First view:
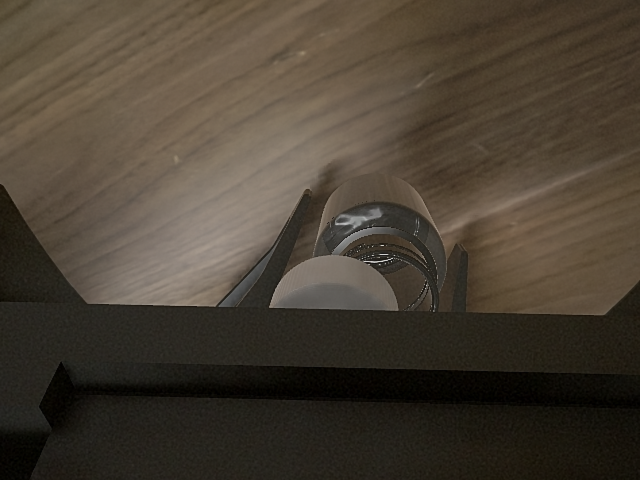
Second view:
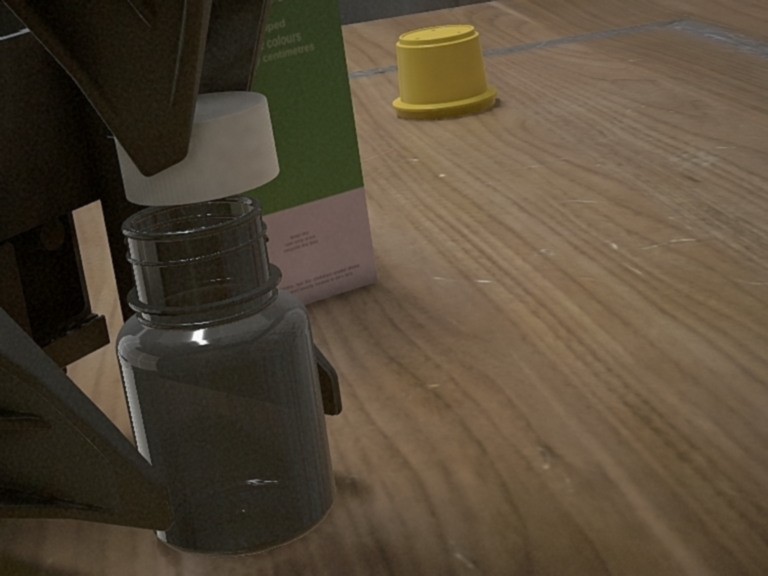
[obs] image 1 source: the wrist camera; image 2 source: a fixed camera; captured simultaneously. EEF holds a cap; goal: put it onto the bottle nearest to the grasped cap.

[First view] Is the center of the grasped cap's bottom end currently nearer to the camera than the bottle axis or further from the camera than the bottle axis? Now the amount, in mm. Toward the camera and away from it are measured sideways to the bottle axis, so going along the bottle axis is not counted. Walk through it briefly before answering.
The first view: leading end at (334, 314), bottle at (382, 303)
The second view: leading end at (203, 183), bottle at (191, 212)
Let g be the gap along the axis, d the offset away from the first view's camera, and s the offset to the right in the first view
s ≈ -14.3 mm
In the first view it looks 1.7 mm out along the axis: 0.44 g + 0.89 d + 0.09 s = 1.7
In the second view it looks 6.5 mm out along the axis: 0.97 g + 0.1 d - 0.22 s = 6.5
Solving: g = 3.3 mm, d = 1.7 mm
Answer: further, 1.7 mm
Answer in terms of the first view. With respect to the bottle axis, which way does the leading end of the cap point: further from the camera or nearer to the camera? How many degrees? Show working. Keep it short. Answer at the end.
If it were straight, the cap would be seen about 27° from end-on
It's seen about 28° from end-on
Its tail end leans 28 - 27 = 1° further from the camera, so its leading end points nearer to the camera
Answer: nearer, 1°
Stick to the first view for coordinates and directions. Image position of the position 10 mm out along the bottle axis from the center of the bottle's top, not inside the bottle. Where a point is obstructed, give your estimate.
(384, 319)
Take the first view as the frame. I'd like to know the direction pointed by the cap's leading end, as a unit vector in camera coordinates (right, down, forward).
[0.07, -0.34, 0.94]
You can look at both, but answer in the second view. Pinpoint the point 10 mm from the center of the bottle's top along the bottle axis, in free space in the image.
(184, 171)
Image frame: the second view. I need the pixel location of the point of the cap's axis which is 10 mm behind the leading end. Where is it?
(195, 143)
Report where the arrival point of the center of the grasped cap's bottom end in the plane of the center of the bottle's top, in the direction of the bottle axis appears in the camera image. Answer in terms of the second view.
(205, 196)
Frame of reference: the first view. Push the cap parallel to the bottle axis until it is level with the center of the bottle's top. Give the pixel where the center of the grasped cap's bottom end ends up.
(334, 309)
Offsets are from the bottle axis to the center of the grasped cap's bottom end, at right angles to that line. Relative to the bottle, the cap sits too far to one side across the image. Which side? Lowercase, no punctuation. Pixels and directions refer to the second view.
right
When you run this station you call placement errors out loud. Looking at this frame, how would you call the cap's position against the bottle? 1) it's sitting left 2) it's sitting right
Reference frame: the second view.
2
